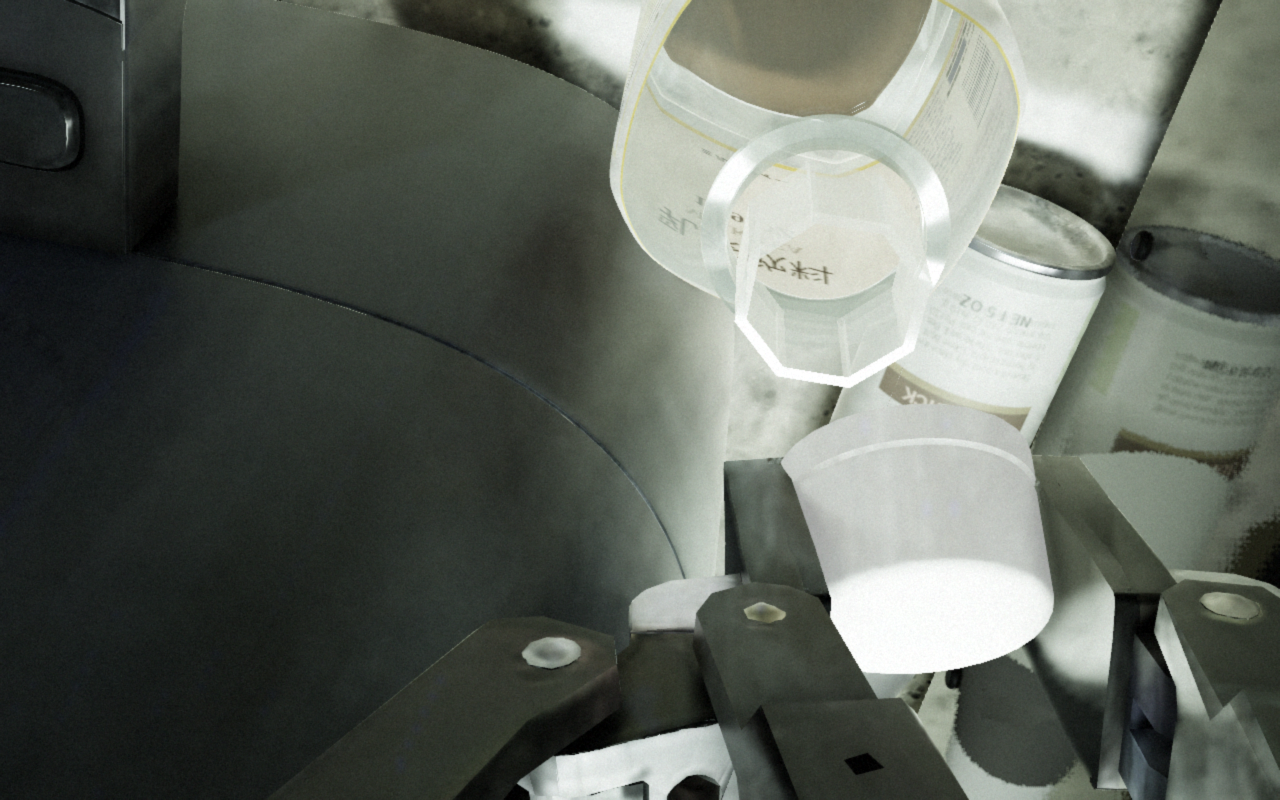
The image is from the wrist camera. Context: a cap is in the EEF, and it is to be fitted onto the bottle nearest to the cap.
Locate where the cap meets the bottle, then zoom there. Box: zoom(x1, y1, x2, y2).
zoom(580, 170, 1210, 800)
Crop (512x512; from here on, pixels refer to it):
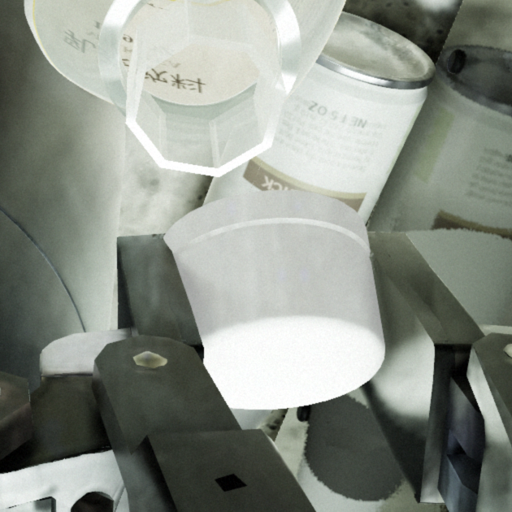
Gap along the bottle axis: 15.2 mm
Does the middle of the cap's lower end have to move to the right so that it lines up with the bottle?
No
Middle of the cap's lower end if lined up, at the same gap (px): (210, 156)
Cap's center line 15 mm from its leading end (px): (274, 339)
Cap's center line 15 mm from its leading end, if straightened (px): (272, 305)
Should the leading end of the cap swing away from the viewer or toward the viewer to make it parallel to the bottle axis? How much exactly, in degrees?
Away, 28 deg
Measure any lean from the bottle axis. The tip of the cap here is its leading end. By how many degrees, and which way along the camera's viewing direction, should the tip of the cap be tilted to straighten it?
28° away from the camera
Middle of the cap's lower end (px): (261, 244)
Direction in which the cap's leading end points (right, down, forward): [-0.02, -0.84, 0.54]
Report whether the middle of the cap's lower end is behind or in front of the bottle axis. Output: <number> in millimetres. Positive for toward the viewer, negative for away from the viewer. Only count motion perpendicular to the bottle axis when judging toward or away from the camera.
-15.3
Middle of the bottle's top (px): (204, 108)
